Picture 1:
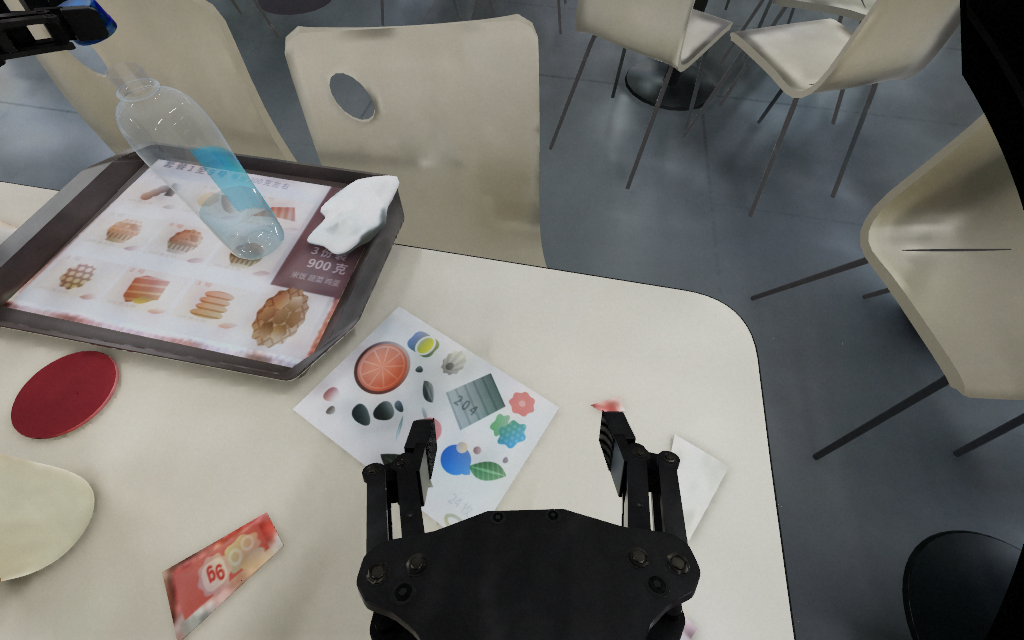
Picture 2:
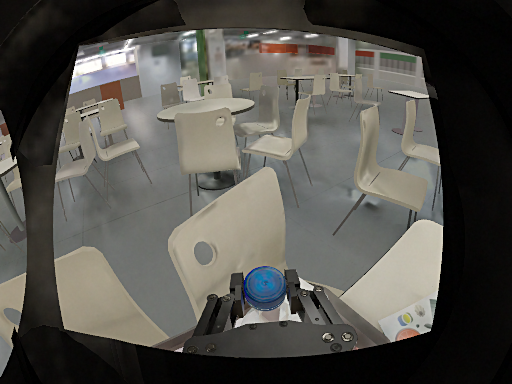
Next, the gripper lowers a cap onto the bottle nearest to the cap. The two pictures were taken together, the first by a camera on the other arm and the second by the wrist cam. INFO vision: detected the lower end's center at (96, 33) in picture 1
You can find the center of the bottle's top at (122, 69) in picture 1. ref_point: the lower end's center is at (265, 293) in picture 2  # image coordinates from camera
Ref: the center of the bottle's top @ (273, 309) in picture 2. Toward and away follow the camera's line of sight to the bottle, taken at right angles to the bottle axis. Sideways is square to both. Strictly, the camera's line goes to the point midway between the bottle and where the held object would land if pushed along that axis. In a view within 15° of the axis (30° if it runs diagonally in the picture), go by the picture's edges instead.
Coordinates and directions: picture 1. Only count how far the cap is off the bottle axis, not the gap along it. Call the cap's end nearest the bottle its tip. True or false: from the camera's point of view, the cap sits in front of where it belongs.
False
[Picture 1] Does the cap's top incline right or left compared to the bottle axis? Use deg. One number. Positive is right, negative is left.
-7.4
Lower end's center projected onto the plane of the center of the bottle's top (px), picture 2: (265, 308)
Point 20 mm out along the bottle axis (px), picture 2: (274, 296)
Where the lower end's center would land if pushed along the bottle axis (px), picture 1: (122, 65)
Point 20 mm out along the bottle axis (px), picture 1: (100, 41)
